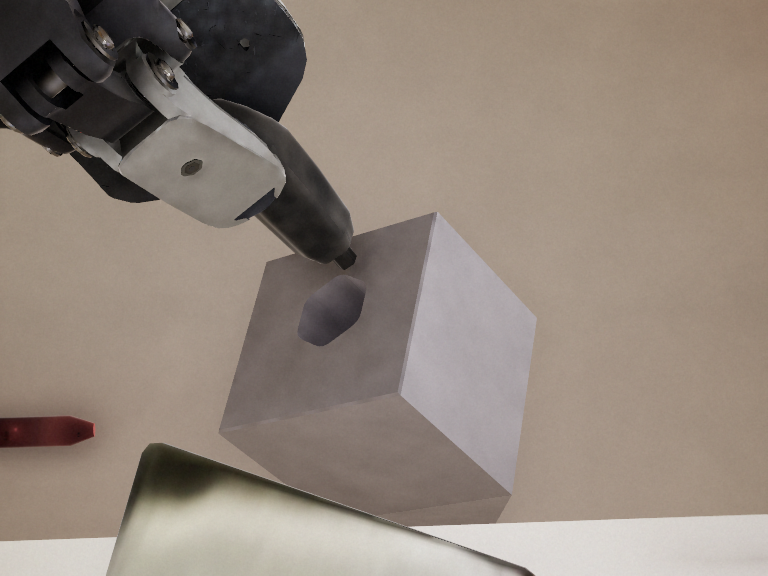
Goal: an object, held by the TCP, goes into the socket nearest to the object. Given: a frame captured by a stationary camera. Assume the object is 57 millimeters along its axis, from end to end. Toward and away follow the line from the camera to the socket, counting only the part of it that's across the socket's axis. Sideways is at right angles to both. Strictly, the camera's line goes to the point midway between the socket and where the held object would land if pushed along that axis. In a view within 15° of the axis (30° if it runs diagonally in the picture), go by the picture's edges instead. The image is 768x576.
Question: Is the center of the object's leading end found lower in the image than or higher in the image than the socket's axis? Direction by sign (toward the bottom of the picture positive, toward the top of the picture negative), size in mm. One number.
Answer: -11.4

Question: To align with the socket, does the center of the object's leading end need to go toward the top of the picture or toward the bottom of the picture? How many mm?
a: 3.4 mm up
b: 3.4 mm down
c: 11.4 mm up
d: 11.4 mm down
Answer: d

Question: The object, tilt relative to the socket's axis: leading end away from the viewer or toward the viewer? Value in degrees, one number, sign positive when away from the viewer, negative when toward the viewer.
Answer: 1

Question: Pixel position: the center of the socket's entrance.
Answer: [331, 309]

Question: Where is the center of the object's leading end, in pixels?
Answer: [347, 261]

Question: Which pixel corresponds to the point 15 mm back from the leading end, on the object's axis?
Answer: [313, 222]

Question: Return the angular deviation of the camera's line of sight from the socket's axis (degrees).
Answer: 53

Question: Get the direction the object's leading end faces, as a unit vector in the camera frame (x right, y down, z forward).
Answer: [0.52, 0.60, 0.61]

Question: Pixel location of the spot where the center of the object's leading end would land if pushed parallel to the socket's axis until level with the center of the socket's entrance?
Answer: [353, 267]
